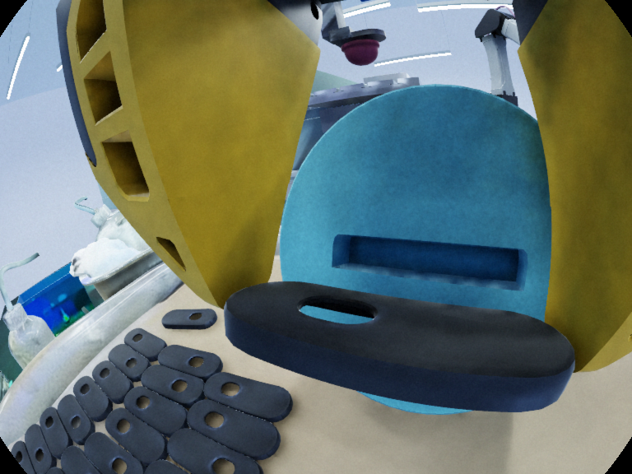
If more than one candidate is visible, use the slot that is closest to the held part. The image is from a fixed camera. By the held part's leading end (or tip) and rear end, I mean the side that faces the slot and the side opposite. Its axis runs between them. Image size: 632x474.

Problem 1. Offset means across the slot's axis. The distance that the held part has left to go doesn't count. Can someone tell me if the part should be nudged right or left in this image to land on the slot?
It should be nudged left.

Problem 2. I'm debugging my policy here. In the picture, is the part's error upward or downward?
Downward

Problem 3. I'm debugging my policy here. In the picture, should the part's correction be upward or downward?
Upward

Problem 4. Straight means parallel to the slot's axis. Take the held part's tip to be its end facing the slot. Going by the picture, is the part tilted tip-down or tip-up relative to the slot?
tip-up

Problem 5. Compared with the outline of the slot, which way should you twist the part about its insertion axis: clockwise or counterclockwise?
Twist it counterclockwise.

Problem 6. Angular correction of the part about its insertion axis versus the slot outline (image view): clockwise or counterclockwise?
counterclockwise

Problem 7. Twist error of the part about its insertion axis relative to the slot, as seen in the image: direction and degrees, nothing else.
clockwise 1.8°

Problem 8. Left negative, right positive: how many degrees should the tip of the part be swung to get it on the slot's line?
8.2°

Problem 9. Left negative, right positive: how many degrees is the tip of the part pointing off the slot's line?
-8.2°

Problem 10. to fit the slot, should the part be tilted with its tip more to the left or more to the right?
right
